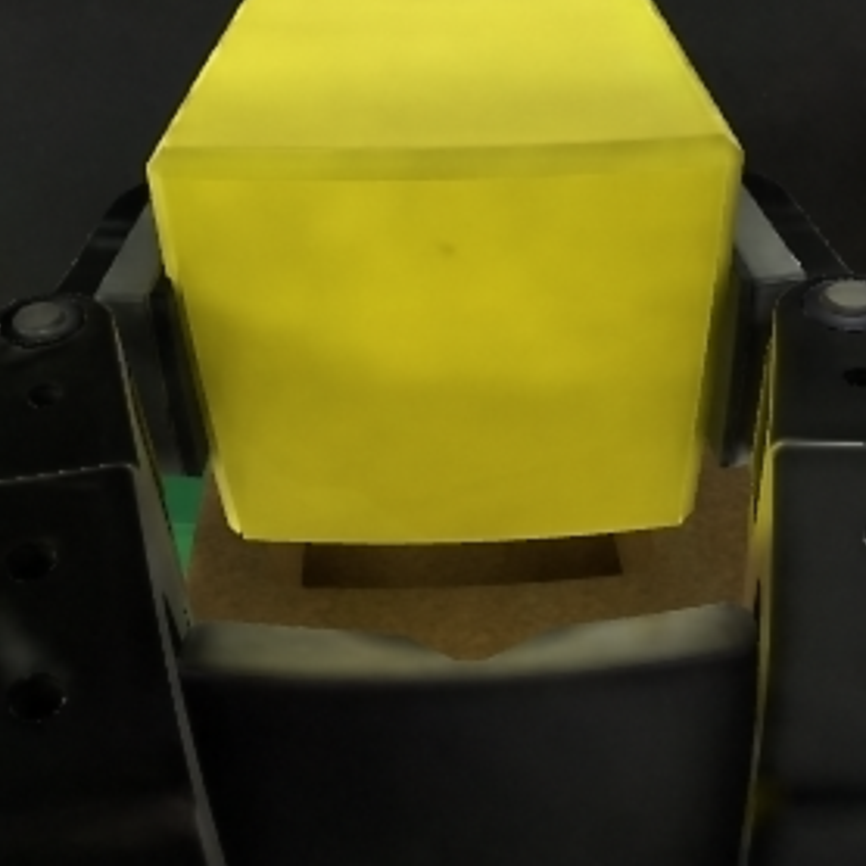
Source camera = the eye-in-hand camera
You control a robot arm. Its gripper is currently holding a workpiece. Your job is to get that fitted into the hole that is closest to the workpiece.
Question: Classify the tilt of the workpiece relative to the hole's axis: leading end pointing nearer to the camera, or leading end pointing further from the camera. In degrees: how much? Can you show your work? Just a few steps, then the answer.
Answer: Leading end at (456, 400)
30 mm back along its center line: (445, 204)
If it were straight, that would be at (449, 207)
The difference has a component of 3.1 px further from the camera
At about 4.91 px/mm, that's 3.1 / 4.91 = 0.6 mm
Its back end leans asin(0.6 / 30) = 1° that way, so its leading end points nearer to the camera
Answer: Nearer, 1°
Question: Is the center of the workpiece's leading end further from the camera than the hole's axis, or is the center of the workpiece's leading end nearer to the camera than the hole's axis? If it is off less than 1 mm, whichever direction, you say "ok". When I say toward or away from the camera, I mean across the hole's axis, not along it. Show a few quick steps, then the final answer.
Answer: Leading end at (456, 400), hole at (453, 450)
Gap along the axis ≈ 25.3 mm
Pushed straight in, it lands at (462, 520)
Its miss has a component of 70.5 px nearer to the camera
Scale that way ≈ 4.92 px/mm
Offset = 70.5 / 4.92 = 14.3 mm
Answer: Nearer
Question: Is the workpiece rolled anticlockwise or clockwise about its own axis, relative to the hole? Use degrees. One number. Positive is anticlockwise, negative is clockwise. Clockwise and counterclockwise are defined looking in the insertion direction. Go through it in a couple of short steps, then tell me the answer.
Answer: Across its leading end, its midline runs from (263, 399) to (649, 388)
Matched to the hole, that would run from (263, 402) to (649, 386)
So it's rolled about 1° clockwise
Answer: -1
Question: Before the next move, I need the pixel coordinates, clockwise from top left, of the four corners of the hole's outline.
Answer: (296, 341), (598, 334), (661, 570), (263, 585)
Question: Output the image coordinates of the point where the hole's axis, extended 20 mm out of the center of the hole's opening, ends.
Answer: (449, 357)
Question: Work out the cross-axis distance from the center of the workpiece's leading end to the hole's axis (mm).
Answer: 14.3 mm
